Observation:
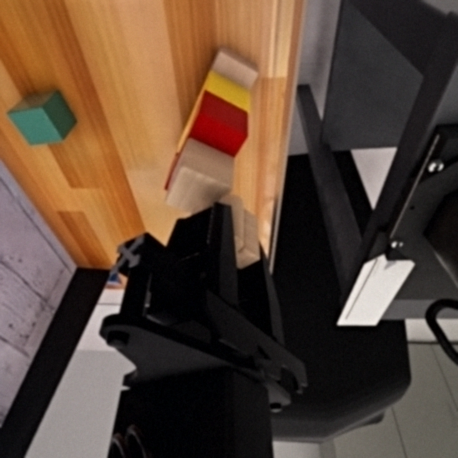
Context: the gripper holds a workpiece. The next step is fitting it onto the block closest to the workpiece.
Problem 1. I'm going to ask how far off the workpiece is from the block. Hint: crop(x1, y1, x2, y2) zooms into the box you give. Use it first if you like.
crop(130, 100, 320, 290)
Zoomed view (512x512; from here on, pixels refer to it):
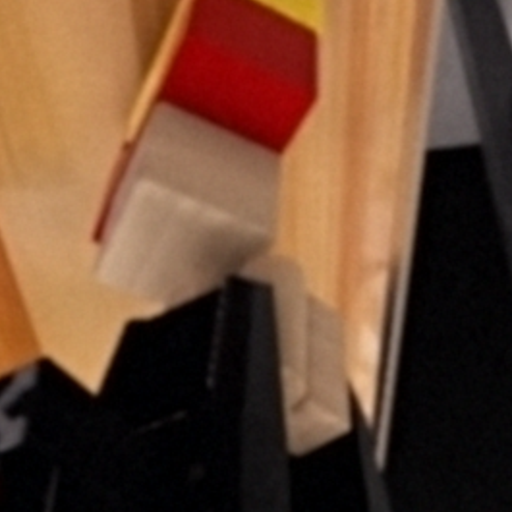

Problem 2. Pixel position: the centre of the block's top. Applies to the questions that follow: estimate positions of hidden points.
[181, 262]

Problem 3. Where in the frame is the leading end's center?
[256, 307]

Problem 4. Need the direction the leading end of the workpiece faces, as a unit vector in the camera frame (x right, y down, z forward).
[0.04, -0.77, 0.64]

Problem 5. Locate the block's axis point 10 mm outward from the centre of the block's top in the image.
[175, 297]

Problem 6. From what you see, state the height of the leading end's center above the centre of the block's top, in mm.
10 mm

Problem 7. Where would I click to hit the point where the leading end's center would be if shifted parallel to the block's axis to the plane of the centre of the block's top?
[259, 270]

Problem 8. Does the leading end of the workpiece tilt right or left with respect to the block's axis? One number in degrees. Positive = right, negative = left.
-1

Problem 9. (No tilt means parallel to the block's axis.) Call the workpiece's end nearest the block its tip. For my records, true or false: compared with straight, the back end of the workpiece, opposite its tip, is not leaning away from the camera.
False
